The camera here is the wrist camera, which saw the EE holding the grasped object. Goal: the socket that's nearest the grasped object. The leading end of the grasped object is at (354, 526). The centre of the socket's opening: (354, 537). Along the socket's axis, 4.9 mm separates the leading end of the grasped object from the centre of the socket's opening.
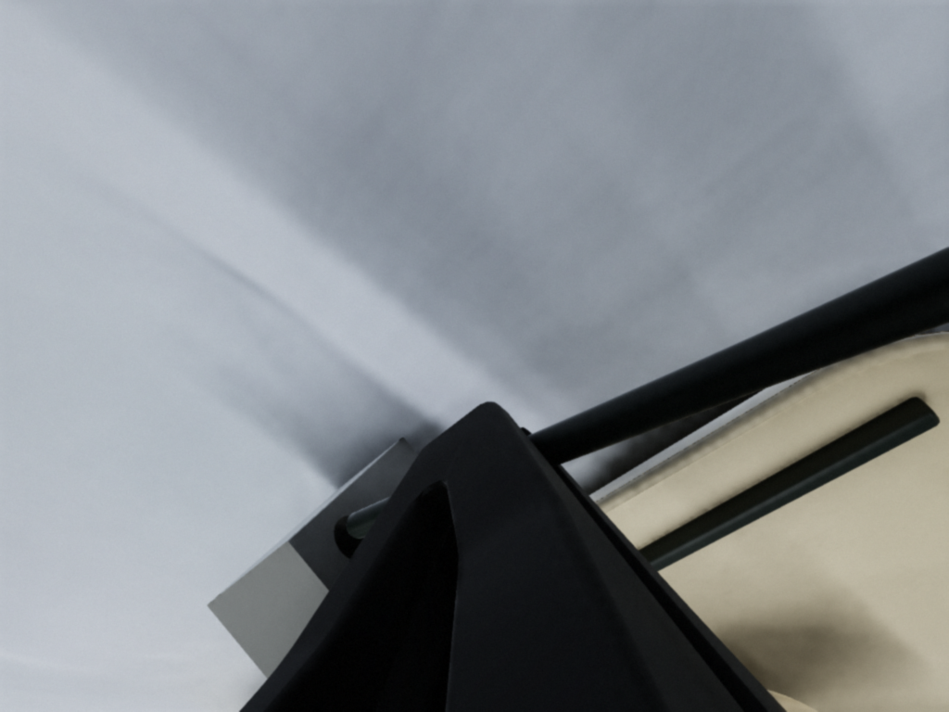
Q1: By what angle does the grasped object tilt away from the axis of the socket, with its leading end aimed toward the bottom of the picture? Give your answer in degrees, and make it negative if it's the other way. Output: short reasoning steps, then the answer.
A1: Leading end at (354, 526)
50 mm back along its center line: (597, 427)
If it were straight, that would be at (586, 352)
The difference has a component of 63.2 px toward the bottom of the picture
At about 8.3 px/mm, that's 63.2 / 8.3 = 7.6 mm
Its rear end leans asin(7.6 / 50) = 9° that way, so its leading end points toward the top of the picture
Answer: -9
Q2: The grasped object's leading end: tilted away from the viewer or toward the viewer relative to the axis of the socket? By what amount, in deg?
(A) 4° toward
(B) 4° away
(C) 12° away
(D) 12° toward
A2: C
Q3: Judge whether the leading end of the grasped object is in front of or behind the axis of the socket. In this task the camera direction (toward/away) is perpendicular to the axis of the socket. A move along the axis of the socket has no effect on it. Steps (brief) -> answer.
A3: Leading end at (354, 526), socket at (354, 537)
Gap along the axis ≈ 4.9 mm
Pushed straight in, it lands at (337, 539)
Its miss has a component of 14.5 px toward the viewer
Scale that way ≈ 4.39 px/mm
Offset = 14.5 / 4.39 = 3.3 mm
Answer: in front
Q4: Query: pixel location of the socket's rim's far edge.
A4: (367, 527)
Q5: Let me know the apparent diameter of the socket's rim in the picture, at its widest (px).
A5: 48 px
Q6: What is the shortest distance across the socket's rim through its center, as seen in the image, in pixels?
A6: 36 px
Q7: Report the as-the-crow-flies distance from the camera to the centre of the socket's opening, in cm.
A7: 10.5 cm
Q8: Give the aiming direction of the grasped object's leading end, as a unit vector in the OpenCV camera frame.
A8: [-0.68, 0.41, 0.60]
